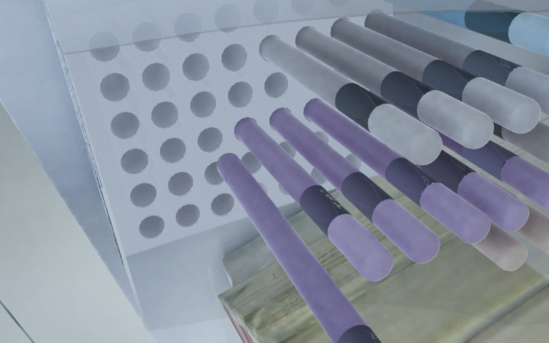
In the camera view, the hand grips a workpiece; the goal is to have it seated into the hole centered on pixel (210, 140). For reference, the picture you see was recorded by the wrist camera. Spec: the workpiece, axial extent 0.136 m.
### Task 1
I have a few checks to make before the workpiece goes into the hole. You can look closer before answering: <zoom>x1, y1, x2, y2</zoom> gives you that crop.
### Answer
<zoom>160, 110, 270, 220</zoom>
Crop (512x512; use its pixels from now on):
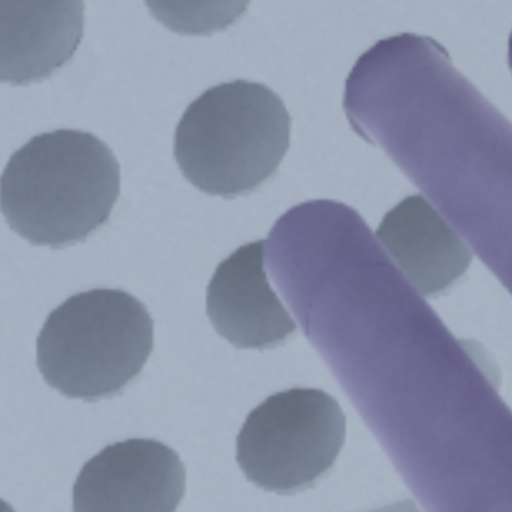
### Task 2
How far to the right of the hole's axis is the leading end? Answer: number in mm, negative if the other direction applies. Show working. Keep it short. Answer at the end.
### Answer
Leading end at [311, 244], hole at [234, 140]
Gap along the axis ≈ 8.7 mm
Pushed straight in, it lands at [277, 200]
Its miss has a component of 40.0 px right
Scale that way ≈ 12.6 px/mm
Offset = 40.0 / 12.6 = 3.2 mm
Answer: 3.2
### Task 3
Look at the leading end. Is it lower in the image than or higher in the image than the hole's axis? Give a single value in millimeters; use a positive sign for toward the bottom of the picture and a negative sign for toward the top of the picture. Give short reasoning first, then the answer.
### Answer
Leading end at [311, 244], hole at [234, 140]
Gap along the axis ≈ 8.7 mm
Pushed straight in, it lands at [277, 200]
Its miss has a component of 66.6 px toward the bottom of the picture
Scale that way ≈ 11.91 px/mm
Offset = 66.6 / 11.91 = 5.6 mm
Answer: 5.6
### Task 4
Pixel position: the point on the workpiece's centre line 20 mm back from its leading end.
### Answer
[393, 358]
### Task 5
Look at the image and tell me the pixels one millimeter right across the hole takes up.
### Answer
12.7
